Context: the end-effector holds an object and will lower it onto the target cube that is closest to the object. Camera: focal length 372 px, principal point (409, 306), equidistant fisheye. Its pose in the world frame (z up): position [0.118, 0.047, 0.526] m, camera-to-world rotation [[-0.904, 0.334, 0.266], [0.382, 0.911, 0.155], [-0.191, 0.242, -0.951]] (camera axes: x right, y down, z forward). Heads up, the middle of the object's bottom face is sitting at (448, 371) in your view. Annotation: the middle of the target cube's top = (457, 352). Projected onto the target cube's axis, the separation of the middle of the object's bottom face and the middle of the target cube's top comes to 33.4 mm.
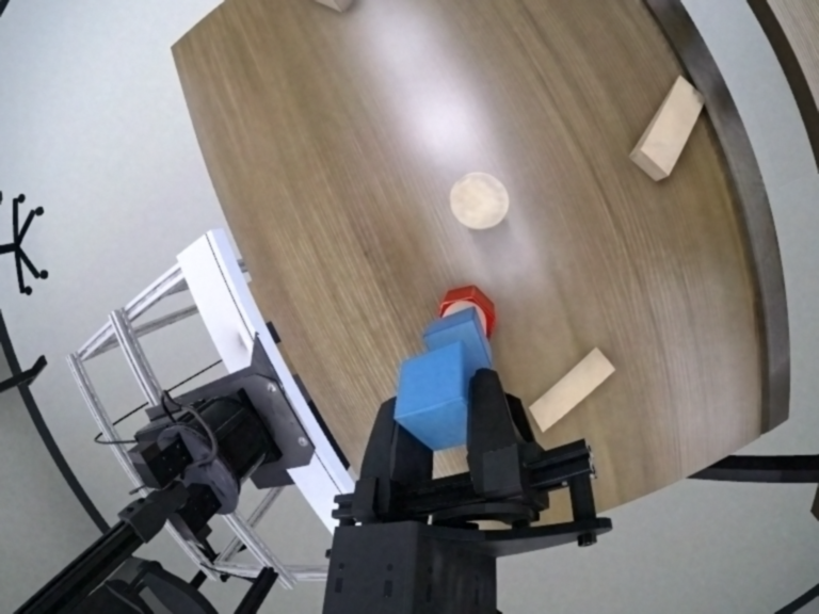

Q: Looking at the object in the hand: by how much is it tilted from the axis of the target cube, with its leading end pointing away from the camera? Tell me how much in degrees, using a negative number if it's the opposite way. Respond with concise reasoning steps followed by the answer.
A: Leading end at (448, 371)
20 mm back along its center line: (447, 410)
If it were straight, that would be at (443, 392)
The difference has a component of 19.2 px further from the camera
At about 2.26 px/mm, that's 19.2 / 2.26 = 8.5 mm
Its back end leans asin(8.5 / 20) = 25° that way, so its leading end points nearer to the camera
Final answer: -25

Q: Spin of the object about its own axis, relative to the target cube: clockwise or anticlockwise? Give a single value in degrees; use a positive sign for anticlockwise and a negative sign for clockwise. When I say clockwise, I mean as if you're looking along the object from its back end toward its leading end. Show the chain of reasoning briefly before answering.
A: Across its leading end, its midline runs from (418, 381) to (479, 360)
Matched to the target cube, that would run from (416, 379) to (481, 362)
So it's rolled about 7° anticlockwise
Final answer: 7

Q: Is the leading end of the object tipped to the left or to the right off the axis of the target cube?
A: Left

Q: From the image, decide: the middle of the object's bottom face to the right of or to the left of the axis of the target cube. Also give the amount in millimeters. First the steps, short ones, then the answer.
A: Leading end at (448, 371), target cube at (457, 352)
Gap along the axis ≈ 33.4 mm
Pushed straight on, it lands at (454, 344)
Its miss has a component of 4.6 px to the left
Scale that way ≈ 1.95 px/mm
Offset = 4.6 / 1.95 = 2.4 mm
Final answer: 2.4 mm left

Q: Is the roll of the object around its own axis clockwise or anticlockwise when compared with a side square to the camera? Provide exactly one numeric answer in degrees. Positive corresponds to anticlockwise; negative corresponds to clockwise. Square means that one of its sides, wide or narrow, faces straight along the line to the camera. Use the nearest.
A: 30

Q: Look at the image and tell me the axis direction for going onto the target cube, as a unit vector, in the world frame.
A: [0.00, 0.00, -1.00]

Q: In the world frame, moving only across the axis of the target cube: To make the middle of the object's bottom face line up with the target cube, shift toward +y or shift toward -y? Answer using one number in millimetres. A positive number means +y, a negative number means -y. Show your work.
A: Move to the right ≈ 2.3 mm, along [-0.85, 0.53, 0.00]
Move further from the camera ≈ 3.9 mm, along [0.53, 0.85, 0.00]
y: 2.3 × 0.53 + 3.9 × 0.85 = 4.5 mm
Final answer: 4.5

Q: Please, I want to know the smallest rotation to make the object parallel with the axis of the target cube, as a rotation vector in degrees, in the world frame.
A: [26, -5, 0]

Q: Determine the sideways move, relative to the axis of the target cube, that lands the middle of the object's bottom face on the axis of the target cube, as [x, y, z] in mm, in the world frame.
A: [0.0, 4.5, 0.0]

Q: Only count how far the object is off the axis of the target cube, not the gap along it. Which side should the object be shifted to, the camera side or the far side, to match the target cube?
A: The far side, 3.9 mm.

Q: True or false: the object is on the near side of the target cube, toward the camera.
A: True

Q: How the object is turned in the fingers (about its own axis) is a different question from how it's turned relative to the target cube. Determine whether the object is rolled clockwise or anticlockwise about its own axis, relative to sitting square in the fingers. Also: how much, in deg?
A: 3° clockwise

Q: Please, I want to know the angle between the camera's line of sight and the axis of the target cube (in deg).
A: 21

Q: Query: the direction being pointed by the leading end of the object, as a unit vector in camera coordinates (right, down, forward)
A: [0.08, -0.65, 0.76]

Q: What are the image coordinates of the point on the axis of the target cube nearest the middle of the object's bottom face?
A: (451, 380)
